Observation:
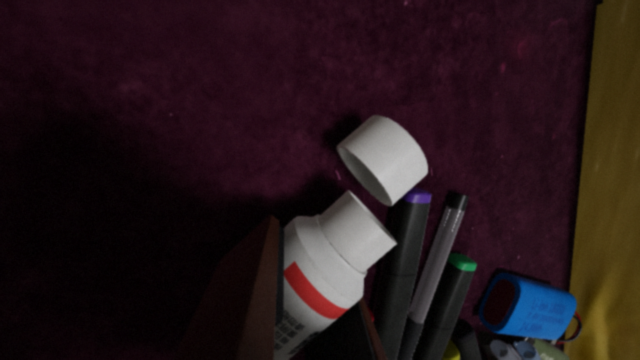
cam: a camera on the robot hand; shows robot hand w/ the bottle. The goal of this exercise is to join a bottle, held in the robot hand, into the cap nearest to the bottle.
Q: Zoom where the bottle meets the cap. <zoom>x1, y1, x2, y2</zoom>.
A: <zoom>270, 80, 550, 360</zoom>
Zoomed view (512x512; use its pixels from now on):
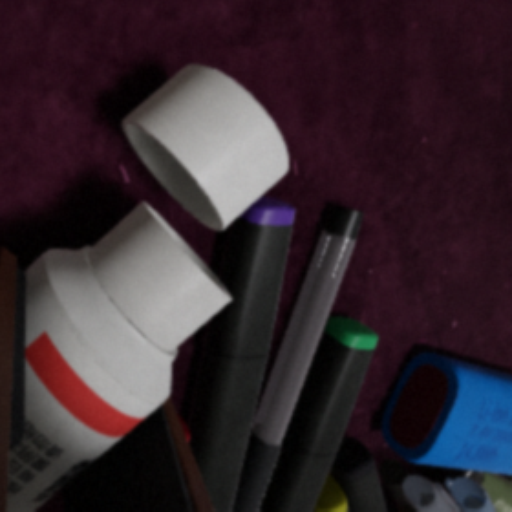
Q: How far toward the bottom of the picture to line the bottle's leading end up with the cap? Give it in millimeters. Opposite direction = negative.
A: -12.9
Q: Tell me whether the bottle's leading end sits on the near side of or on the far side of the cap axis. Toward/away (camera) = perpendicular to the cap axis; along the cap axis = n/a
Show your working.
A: Leading end at (186, 248), cap at (169, 175)
Gap along the axis ≈ 7.9 mm
Pushed straight in, it lands at (216, 221)
Its miss has a component of 3.5 px to the near side
Scale that way ≈ 1.0 px/mm
Offset = 3.5 / 1.0 = 3.5 mm
=> Near side
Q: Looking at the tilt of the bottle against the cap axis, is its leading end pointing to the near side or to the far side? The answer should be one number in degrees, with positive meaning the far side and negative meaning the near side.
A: -10
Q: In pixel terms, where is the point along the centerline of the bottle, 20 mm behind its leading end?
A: (111, 314)
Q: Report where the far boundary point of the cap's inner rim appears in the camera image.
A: (164, 186)
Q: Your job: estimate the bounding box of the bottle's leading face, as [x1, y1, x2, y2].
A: [143, 201, 232, 299]
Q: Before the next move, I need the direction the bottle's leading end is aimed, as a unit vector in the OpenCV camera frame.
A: [0.73, -0.68, -0.11]
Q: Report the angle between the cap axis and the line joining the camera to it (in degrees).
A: 79
